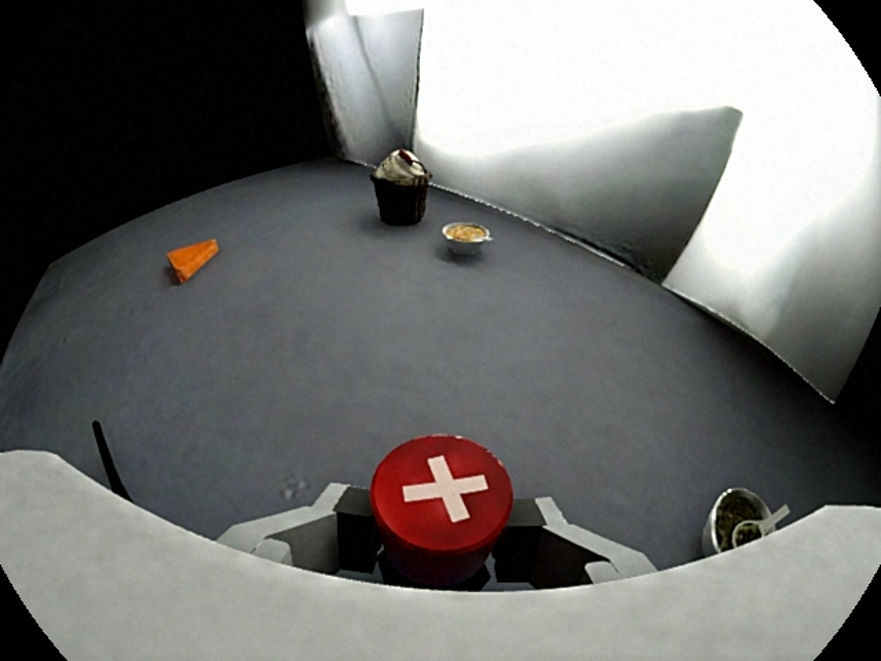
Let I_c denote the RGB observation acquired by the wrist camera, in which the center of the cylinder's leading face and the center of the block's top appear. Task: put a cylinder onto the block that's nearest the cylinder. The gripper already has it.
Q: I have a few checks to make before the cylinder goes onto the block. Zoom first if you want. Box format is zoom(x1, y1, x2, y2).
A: zoom(330, 400, 580, 650)
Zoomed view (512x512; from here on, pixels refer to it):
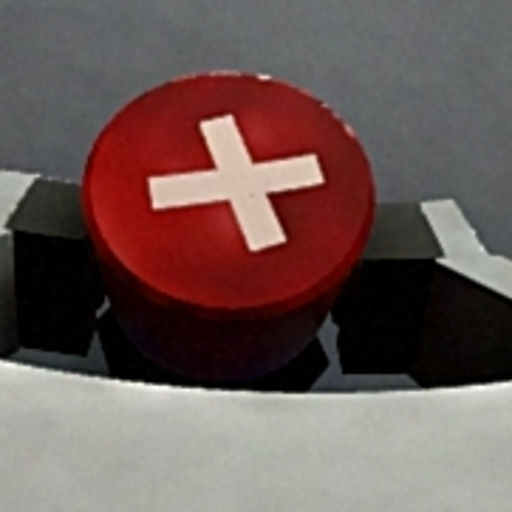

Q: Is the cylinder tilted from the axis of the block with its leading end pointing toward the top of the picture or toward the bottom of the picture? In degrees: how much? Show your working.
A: Leading end at (219, 281)
30 mm back along its center line: (229, 183)
If it were straight, that would be at (227, 207)
The difference has a component of 24.5 px toward the top of the picture
At about 8.6 px/mm, that's 24.5 / 8.6 = 2.8 mm
Its rear end leans asin(2.8 / 30) = 5° that way, so its leading end points toward the bottom of the picture
Answer: 5° down

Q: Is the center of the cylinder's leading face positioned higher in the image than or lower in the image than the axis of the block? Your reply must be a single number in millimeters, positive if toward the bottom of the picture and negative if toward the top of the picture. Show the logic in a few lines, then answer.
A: Leading end at (219, 281), block at (211, 345)
Gap along the axis ≈ 2.4 mm
Pushed straight on, it lands at (219, 286)
Its miss has a component of 59.6 px toward the top of the picture
Scale that way ≈ 6.55 px/mm
Offset = 59.6 / 6.55 = 9.1 mm
Answer: -9.1

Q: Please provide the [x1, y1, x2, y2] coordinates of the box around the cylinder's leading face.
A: [108, 189, 330, 383]

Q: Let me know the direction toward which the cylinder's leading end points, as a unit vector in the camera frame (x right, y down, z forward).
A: [-0.04, 0.82, 0.57]
